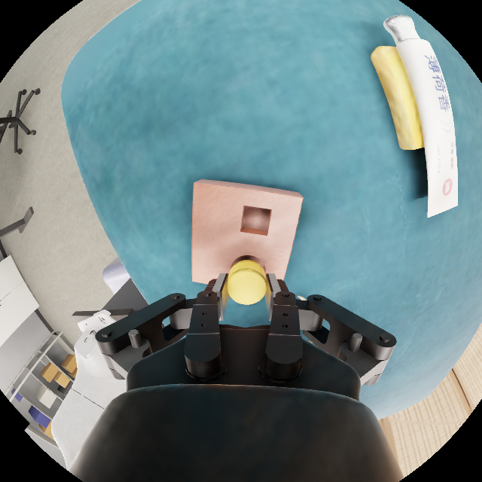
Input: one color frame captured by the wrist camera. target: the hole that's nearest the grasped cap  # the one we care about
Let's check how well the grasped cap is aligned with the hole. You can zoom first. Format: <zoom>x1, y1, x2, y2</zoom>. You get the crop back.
<zoom>180, 220, 280, 320</zoom>
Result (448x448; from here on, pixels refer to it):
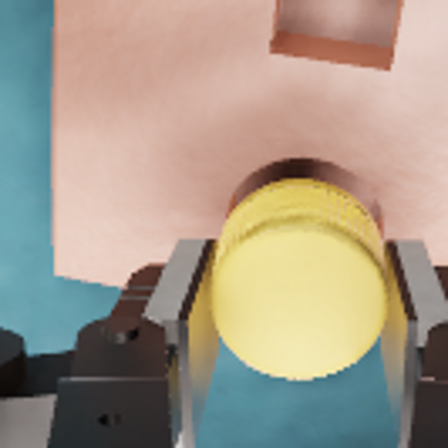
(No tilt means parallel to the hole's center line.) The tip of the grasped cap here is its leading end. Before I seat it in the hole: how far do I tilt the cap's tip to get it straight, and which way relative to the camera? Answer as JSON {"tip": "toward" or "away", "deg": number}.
{"tip": "toward", "deg": 12}
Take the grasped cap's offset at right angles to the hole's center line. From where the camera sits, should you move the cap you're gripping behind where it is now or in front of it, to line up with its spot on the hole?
Behind
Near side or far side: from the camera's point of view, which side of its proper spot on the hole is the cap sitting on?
Near side
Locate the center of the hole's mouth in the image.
[304, 227]
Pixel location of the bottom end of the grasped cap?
[300, 257]
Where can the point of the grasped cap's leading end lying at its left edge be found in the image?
[218, 247]
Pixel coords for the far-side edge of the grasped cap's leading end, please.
[290, 330]
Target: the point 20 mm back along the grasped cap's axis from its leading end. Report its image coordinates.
[299, 304]
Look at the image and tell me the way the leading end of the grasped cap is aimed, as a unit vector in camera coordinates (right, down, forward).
[0.04, -0.21, 0.98]
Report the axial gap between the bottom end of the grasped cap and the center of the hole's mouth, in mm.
14.4 mm
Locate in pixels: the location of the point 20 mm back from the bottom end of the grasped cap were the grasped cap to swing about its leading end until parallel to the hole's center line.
[290, 325]
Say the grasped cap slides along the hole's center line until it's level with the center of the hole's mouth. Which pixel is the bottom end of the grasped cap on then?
[306, 216]
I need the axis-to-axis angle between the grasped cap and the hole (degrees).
13°
